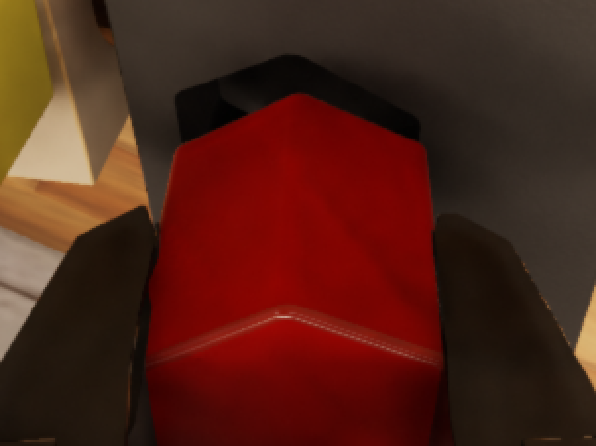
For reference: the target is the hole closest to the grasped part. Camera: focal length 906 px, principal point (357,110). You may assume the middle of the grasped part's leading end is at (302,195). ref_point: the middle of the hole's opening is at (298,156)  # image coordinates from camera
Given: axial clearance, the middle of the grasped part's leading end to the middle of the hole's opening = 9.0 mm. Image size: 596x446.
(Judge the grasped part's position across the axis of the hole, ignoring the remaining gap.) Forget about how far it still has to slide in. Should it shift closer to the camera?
No
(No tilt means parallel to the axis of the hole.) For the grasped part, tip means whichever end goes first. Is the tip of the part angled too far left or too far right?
Too far left
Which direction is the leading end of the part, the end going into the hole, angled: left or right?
left
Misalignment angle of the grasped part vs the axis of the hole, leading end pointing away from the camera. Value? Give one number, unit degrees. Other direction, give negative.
5
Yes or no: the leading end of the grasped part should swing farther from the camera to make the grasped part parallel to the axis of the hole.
No
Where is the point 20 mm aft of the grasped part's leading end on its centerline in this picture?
(302,295)
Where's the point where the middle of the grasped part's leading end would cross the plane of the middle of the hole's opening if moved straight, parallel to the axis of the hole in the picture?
(312,154)
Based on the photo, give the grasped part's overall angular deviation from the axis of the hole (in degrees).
10
